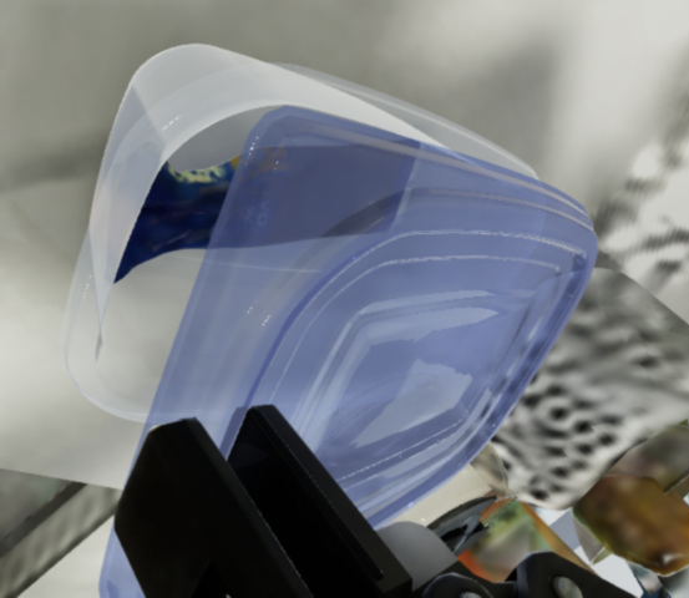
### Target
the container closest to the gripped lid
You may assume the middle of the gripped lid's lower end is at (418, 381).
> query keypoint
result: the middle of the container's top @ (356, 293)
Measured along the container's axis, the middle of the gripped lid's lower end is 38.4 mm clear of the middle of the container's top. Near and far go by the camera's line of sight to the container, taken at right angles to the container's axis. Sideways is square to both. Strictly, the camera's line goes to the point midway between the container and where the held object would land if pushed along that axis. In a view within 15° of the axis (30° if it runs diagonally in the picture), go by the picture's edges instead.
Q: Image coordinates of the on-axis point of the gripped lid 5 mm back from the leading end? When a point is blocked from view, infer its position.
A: (431, 392)
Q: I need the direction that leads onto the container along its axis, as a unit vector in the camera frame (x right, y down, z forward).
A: [-0.51, -0.64, 0.57]
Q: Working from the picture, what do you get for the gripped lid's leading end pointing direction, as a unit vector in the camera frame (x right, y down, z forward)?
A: [-0.70, -0.53, 0.48]
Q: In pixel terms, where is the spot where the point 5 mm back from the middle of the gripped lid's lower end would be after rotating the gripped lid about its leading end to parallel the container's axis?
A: (428, 394)
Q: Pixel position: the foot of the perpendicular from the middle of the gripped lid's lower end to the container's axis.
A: (421, 381)
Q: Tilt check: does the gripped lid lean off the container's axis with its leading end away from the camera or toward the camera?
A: Toward
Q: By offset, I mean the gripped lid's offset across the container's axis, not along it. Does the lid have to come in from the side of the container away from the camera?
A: No
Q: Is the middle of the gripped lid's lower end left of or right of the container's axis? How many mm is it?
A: Left, 1 mm
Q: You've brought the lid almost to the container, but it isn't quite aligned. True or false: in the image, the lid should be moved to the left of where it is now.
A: False
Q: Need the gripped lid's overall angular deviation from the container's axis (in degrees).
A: 13.5°
